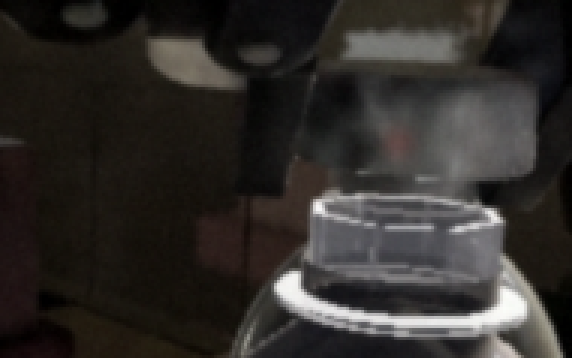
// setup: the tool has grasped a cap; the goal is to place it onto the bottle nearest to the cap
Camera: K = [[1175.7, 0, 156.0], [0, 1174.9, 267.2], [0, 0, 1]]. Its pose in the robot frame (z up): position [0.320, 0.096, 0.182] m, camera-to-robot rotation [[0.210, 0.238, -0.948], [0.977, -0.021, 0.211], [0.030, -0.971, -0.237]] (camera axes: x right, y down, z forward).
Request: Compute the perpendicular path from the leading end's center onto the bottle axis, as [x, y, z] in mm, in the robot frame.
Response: [0.2, 0.0, 0.0]
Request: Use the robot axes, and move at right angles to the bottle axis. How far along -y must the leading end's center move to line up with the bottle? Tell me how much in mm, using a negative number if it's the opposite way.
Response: 0.0
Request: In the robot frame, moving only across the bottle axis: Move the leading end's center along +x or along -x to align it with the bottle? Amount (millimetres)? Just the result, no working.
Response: +x, 0.2 mm
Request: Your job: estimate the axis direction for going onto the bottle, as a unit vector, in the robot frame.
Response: [0.00, 0.00, -1.00]
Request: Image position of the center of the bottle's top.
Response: (404, 210)
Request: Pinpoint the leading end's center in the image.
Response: (408, 160)
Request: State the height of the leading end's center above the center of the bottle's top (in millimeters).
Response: 6.4 mm
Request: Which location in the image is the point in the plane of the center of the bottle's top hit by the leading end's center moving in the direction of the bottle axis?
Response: (404, 210)
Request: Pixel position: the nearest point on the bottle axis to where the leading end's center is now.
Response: (408, 160)
